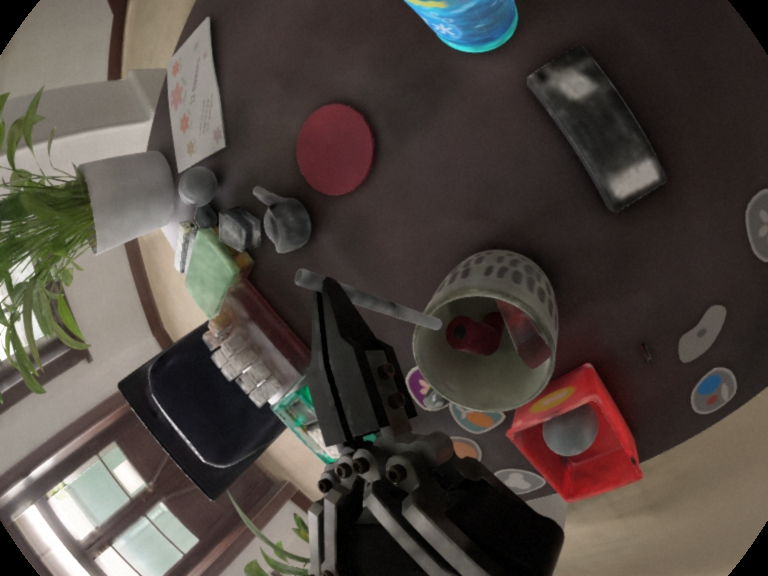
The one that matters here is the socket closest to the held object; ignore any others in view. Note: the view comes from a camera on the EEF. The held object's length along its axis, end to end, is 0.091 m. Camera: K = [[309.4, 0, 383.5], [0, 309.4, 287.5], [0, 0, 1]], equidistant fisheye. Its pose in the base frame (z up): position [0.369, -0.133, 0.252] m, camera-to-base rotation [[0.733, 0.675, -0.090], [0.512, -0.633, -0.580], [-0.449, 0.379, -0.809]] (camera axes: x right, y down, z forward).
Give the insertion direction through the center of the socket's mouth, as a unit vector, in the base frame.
[0.63, -0.21, -0.75]
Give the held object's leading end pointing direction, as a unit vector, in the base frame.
[0.63, -0.22, -0.75]
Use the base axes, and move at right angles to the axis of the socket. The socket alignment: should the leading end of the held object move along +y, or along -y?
-y
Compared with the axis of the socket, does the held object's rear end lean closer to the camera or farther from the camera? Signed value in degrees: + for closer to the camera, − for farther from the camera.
1
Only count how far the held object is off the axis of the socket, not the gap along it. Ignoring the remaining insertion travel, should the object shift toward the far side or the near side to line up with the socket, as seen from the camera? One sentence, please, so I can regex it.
It should shift toward the far side.
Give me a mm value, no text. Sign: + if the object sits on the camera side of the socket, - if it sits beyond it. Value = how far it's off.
9.6
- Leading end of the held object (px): (437, 324)
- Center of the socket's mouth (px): (459, 332)
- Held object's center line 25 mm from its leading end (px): (410, 315)
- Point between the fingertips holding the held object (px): (323, 275)
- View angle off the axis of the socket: 32 deg
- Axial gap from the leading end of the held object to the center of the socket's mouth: 40.2 mm
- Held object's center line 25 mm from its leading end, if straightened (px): (410, 315)
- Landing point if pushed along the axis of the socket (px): (471, 335)
